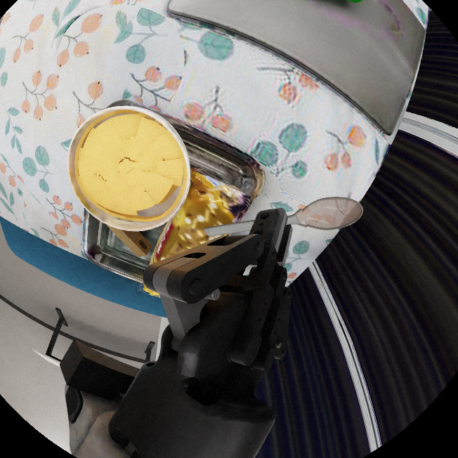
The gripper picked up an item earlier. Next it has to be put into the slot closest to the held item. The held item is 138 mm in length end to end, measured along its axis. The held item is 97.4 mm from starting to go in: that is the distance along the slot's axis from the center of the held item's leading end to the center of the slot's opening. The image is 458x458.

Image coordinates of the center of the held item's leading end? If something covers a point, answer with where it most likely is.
(206, 232)

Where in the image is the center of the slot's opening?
(143, 244)

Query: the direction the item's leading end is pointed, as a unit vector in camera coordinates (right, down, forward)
[-0.80, 0.17, 0.57]

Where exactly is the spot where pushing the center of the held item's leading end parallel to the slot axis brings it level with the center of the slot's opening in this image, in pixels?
(143, 246)

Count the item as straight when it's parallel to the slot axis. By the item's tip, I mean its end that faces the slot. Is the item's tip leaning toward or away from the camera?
It's leaning away from the camera.

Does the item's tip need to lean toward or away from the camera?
It needs to lean toward the camera.

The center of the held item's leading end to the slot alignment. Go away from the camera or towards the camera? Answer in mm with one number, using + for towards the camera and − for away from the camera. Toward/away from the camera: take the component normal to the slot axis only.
1

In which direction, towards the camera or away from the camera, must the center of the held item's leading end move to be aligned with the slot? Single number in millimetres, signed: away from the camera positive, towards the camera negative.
-1

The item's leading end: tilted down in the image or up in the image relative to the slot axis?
up

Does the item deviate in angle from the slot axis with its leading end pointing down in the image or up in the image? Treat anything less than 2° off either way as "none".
up
